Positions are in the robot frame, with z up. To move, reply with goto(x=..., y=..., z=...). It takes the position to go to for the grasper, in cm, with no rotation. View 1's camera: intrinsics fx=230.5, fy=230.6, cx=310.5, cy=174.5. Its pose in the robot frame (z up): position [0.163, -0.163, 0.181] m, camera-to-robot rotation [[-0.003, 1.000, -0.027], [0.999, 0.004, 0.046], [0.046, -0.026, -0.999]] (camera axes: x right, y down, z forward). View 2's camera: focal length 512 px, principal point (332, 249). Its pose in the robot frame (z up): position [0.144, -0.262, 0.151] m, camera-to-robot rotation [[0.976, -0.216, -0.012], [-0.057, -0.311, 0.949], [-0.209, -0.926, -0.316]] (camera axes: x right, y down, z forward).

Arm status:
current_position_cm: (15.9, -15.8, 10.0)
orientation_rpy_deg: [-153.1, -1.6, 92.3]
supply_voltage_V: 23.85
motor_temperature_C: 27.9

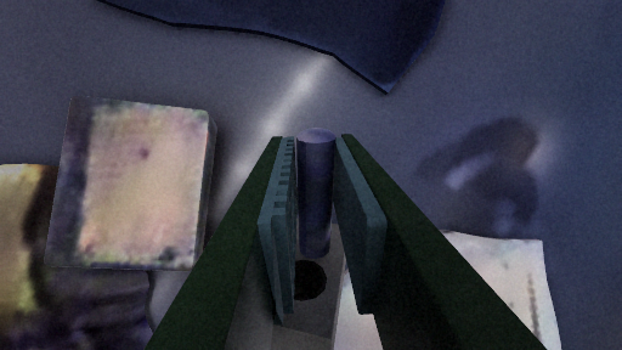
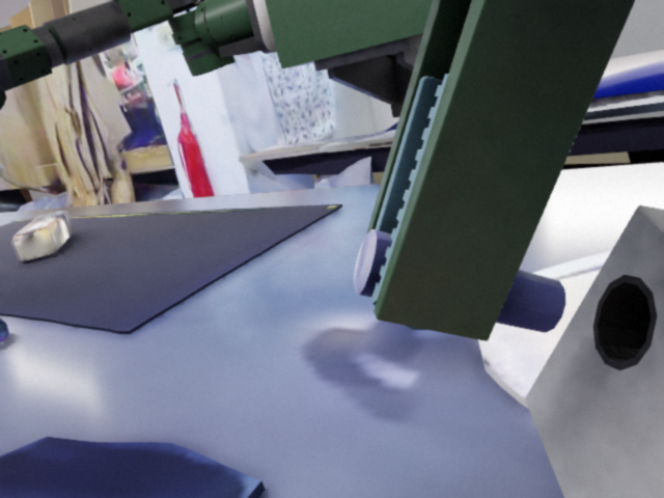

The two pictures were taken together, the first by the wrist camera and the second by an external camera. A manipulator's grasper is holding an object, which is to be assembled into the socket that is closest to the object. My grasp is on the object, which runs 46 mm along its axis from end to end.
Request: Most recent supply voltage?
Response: 23.85 V
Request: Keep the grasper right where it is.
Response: goto(x=15.9, y=-15.8, z=10.0)
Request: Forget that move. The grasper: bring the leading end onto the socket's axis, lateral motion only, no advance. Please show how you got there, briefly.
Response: Now at (15.9, -15.8, 10.0)
Move by (0.0, -0.5, 0.0)
x: 15.9 + 0.0 = 15.9
y: -15.8 - 0.5 = -16.3
z: 10.0 + 0.0 = 10.0
Final answer: goto(x=15.9, y=-16.3, z=10.0)
